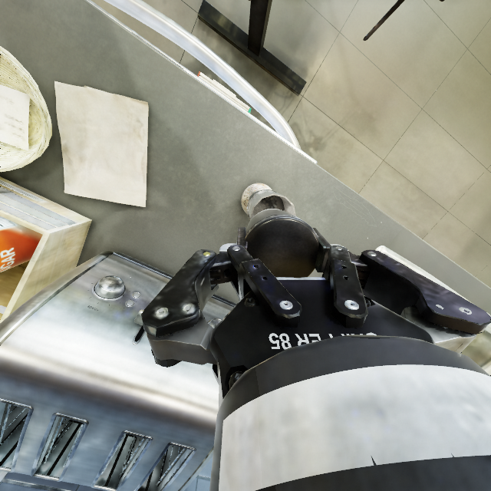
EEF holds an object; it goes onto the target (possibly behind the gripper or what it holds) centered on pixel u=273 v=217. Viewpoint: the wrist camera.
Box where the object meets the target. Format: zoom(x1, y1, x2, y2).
zoom(220, 160, 340, 280)
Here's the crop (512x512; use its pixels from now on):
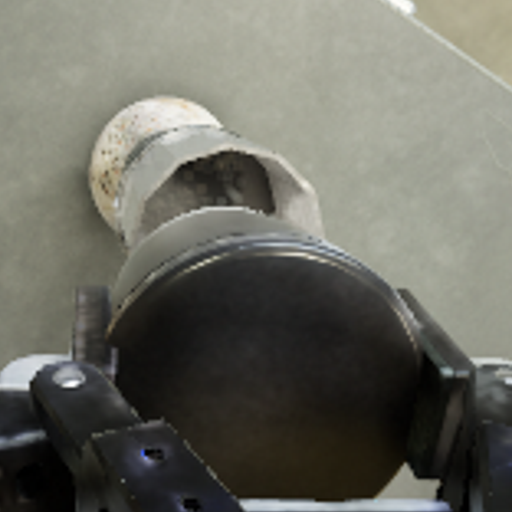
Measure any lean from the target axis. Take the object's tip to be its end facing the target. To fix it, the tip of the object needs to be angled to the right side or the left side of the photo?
It needs to be angled to the left side.
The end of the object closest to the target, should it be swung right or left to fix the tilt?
It should be swung left.
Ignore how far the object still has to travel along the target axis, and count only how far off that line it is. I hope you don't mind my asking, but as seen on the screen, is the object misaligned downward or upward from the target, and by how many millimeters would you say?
Downward, 11.9 mm
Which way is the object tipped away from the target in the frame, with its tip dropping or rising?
rising
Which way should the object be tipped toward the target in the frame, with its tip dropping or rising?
dropping
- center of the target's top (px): (228, 244)
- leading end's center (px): (218, 314)
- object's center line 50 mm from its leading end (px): (256, 405)
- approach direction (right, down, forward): [-0.05, -0.34, 0.94]
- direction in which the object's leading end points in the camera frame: [-0.01, -0.38, 0.93]
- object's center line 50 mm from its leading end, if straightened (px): (267, 396)
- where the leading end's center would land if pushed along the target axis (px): (204, 290)
